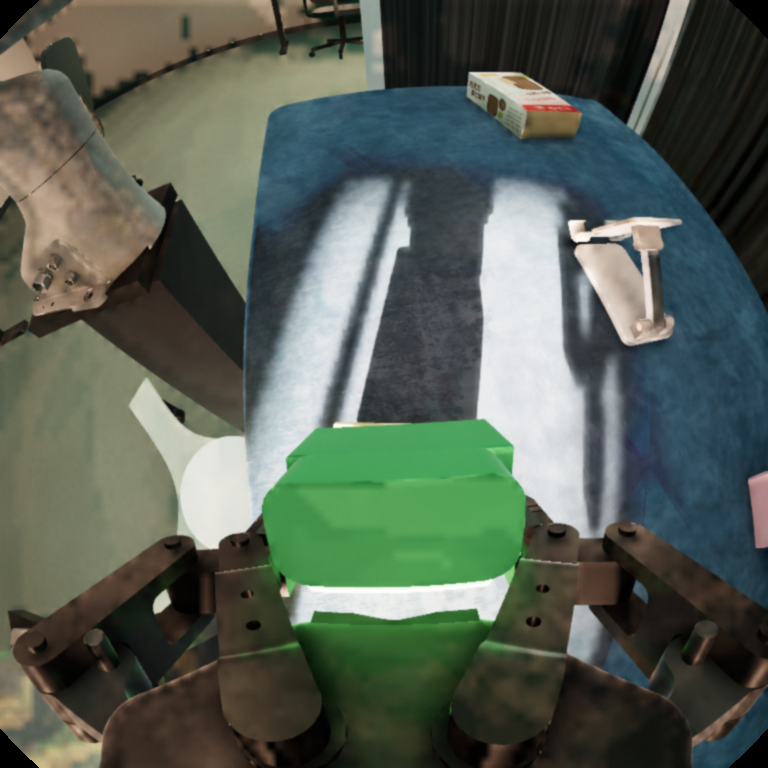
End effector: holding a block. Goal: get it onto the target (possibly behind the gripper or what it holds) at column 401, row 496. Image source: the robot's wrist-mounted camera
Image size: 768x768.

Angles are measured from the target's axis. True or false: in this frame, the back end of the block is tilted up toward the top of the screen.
False
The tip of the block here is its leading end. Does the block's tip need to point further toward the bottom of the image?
Yes
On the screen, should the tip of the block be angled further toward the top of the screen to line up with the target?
No
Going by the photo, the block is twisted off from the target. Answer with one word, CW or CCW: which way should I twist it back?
CW
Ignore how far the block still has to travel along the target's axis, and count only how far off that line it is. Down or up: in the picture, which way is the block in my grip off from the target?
down
